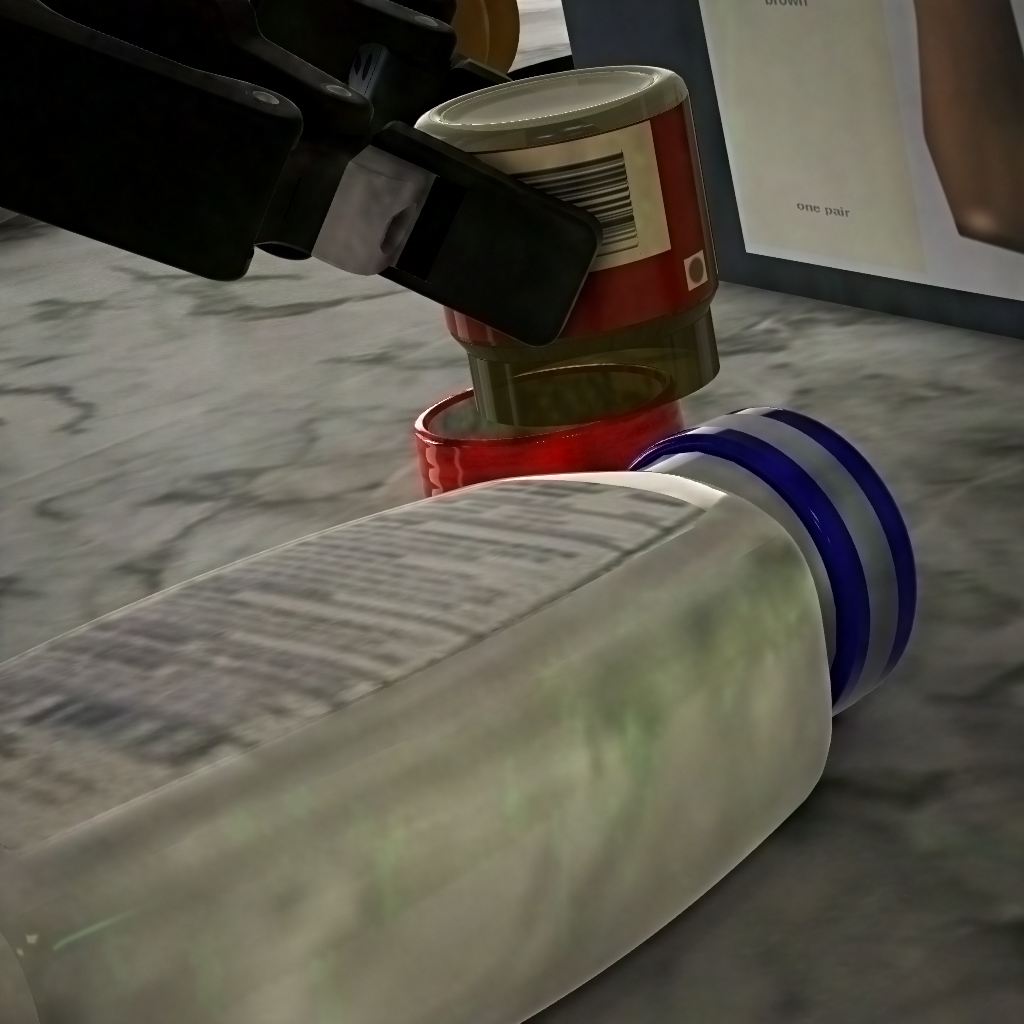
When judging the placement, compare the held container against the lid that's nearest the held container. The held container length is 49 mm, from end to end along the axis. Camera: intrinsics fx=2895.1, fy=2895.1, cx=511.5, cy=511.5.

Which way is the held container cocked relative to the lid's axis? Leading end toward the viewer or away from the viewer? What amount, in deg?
Away, 1°
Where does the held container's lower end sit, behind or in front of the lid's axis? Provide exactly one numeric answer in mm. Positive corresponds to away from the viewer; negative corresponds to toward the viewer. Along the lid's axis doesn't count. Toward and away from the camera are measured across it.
-1
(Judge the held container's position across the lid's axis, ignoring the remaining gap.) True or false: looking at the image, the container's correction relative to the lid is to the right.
False
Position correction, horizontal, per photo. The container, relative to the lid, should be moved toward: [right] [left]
Left
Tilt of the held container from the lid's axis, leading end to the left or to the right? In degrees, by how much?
Right, 1°
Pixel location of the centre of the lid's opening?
(544,401)
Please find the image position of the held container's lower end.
(598,386)
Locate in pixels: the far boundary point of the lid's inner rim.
(540,371)
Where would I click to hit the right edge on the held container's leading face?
(719,364)
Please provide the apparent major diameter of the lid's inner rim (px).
246 px
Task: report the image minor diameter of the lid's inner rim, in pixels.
61 px
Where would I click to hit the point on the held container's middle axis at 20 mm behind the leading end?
(576,268)
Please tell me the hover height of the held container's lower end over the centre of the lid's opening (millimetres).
1 mm
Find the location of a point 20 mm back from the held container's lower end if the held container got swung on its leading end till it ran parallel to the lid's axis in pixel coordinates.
(577,267)
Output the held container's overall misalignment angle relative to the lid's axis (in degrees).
1°
